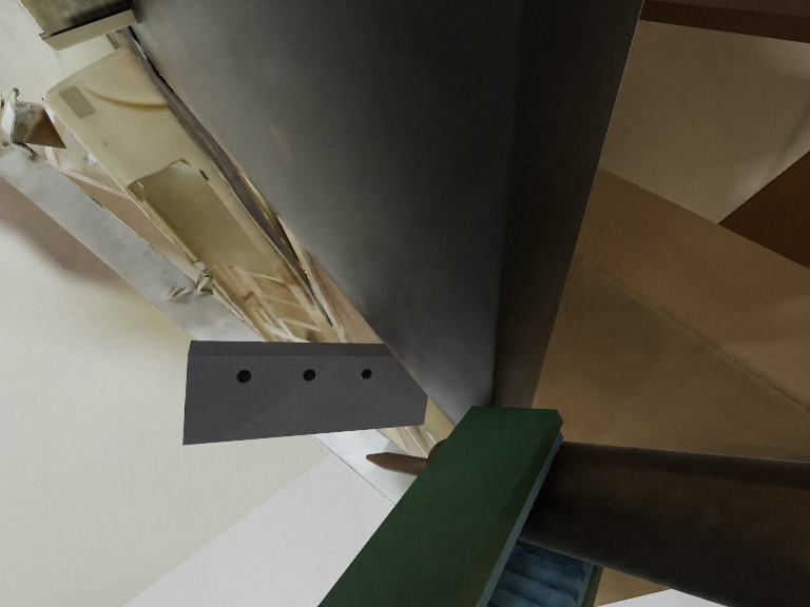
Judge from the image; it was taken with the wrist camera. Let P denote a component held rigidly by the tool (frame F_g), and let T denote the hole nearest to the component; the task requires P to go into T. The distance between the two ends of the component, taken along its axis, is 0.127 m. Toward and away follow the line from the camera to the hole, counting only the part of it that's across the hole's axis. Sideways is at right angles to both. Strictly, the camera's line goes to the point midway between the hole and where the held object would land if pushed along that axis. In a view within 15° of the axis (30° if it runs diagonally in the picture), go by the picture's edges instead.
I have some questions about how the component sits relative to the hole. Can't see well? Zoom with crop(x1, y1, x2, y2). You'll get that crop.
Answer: crop(230, 300, 470, 540)
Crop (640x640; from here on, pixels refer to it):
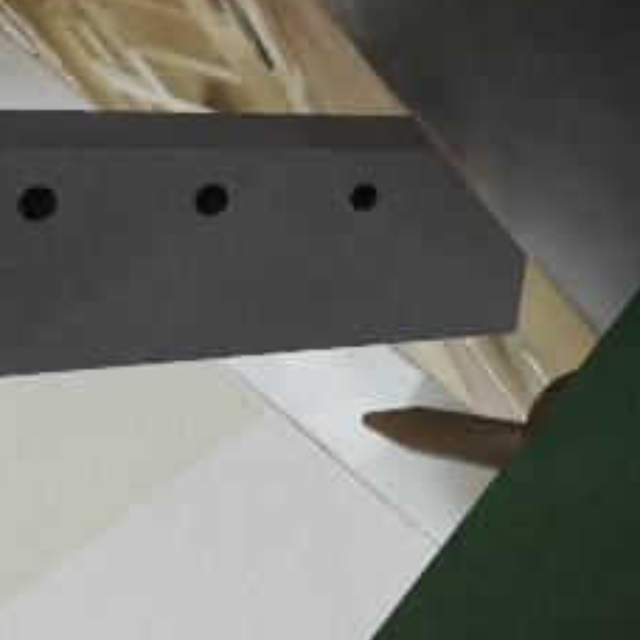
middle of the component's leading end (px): [367, 419]
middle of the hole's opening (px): [211, 200]
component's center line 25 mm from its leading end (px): [489, 442]
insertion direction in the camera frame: [-0.42, -0.19, 0.89]
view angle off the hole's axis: 24 degrees
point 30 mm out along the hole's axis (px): [244, 257]
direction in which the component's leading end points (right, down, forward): [-0.64, 0.18, 0.75]
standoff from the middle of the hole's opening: 93 mm
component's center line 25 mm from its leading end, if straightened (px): [441, 538]
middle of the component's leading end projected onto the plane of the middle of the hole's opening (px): [221, 182]

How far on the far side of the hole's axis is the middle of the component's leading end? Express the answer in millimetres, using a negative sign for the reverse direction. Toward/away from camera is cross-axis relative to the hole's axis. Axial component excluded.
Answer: -2

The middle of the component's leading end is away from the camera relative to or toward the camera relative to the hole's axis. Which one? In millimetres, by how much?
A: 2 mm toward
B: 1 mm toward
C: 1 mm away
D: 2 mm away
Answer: A

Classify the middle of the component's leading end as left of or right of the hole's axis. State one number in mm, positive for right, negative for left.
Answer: 3

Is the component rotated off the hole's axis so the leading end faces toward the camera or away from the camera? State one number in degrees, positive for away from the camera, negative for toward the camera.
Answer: 12

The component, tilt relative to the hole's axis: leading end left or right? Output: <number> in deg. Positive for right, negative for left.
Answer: -24
